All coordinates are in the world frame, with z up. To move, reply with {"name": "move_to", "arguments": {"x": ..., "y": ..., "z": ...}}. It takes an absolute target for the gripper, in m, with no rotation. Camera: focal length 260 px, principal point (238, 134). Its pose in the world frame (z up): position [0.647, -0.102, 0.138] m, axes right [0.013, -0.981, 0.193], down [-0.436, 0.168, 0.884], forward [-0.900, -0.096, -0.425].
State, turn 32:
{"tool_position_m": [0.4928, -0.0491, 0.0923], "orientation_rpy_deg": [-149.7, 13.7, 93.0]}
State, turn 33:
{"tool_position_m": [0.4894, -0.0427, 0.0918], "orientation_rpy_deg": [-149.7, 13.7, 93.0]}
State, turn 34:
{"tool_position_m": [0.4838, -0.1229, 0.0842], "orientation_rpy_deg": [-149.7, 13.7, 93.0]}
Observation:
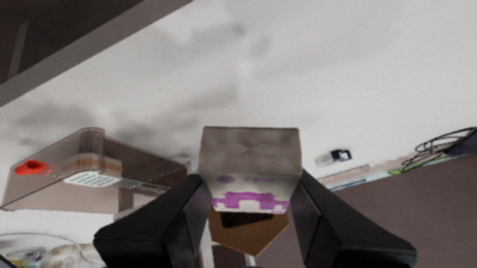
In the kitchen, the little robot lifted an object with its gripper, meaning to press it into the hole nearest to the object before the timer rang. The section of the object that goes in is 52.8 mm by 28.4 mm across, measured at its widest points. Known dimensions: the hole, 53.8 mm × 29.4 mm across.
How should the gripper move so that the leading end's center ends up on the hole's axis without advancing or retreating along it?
{"name": "move_to", "arguments": {"x": 0.4831, "y": -0.1158, "z": 0.0815}}
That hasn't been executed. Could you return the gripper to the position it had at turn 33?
{"name": "move_to", "arguments": {"x": 0.4894, "y": -0.0427, "z": 0.0918}}
